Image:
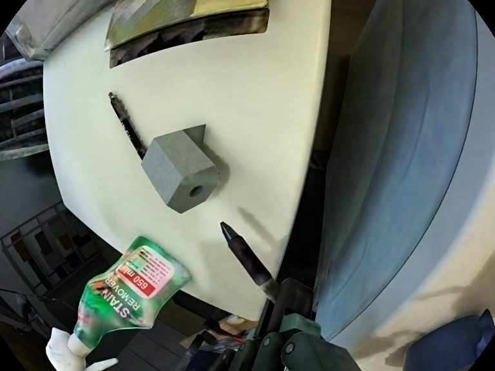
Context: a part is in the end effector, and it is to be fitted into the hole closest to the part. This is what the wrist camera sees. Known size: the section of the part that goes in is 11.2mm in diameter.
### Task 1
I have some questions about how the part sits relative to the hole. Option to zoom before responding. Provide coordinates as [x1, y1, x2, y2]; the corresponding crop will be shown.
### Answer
[170, 170, 280, 280]
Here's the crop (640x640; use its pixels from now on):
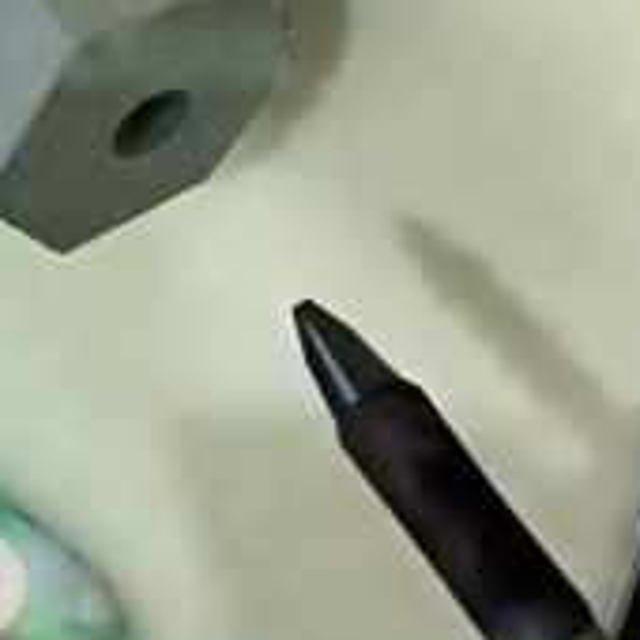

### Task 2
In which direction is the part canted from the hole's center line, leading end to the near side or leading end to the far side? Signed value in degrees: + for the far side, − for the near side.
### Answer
4

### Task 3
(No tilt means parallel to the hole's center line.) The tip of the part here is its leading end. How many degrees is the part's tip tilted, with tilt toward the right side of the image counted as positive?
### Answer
5°

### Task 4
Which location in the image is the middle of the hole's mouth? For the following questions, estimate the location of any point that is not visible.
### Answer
[151, 124]

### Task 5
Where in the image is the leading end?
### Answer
[301, 305]

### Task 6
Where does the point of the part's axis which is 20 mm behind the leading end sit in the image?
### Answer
[399, 444]

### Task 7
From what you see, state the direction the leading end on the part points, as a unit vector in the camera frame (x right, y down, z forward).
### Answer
[-0.58, -0.70, 0.41]

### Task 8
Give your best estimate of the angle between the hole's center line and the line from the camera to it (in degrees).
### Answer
63

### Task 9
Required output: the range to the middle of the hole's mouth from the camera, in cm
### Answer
14.6 cm

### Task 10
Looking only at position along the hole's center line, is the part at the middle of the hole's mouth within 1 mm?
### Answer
no

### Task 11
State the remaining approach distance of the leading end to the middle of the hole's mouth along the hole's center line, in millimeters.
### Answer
30.2 mm

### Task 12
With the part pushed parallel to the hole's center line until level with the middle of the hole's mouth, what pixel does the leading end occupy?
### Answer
[151, 125]

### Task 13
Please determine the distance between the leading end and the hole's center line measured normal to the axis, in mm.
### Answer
0.1
